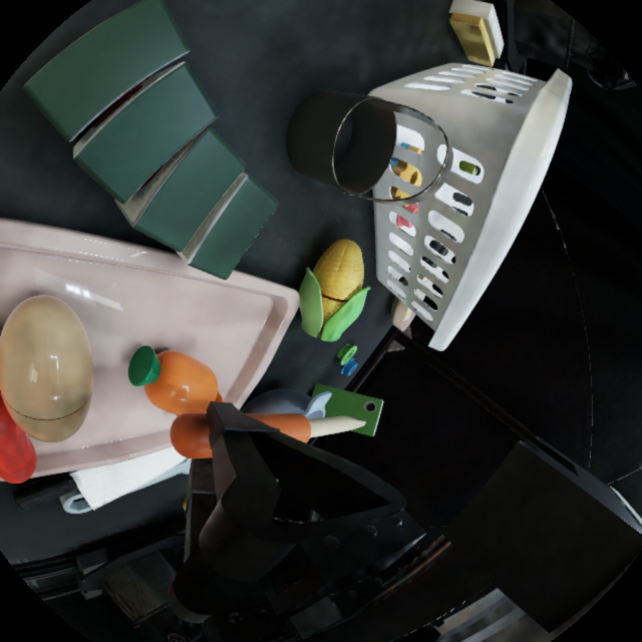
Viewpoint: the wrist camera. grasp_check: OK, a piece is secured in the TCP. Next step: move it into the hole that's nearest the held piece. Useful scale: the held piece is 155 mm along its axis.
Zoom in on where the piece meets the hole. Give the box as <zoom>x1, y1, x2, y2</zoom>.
<zoom>310, 370, 420, 480</zoom>
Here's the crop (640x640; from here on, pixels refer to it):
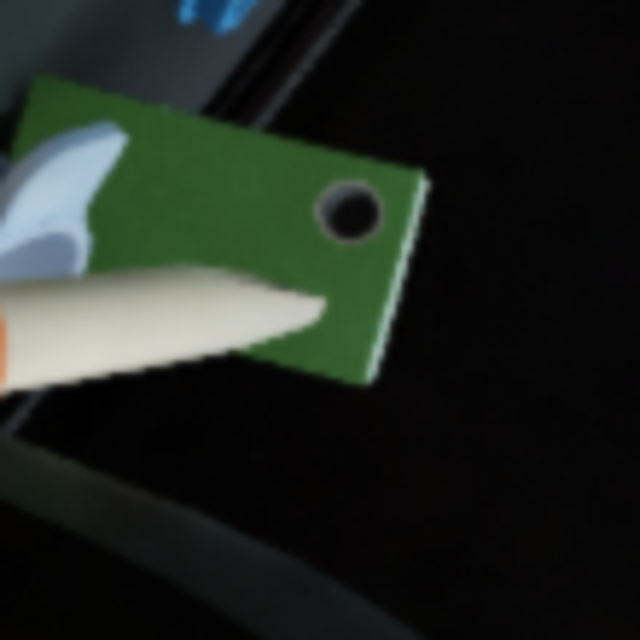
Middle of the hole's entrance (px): (350, 212)
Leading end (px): (284, 296)
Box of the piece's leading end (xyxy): [243, 271, 327, 321]
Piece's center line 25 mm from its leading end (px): (192, 310)
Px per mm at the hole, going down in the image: 4.2
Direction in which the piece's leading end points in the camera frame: [0.59, 0.23, 0.77]

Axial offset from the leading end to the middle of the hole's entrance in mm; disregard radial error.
Unclear when looking along the axis: about 126 to 165 mm. A look from the side would help.

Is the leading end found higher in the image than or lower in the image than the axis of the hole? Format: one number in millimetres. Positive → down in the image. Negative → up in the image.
19.5

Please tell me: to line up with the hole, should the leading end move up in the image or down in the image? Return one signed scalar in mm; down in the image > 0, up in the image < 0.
-19.5

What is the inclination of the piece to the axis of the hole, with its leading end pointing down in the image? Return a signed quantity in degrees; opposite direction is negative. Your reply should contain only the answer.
-4

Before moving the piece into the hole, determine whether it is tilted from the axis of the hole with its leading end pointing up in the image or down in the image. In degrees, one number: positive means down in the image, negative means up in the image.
-4

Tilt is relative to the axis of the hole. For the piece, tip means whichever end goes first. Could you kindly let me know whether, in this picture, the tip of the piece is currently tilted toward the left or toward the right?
The tip is tilted toward the right.

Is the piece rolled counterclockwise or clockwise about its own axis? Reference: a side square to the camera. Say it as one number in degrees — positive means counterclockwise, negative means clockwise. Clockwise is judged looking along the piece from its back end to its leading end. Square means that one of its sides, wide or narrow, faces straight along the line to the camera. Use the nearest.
-26
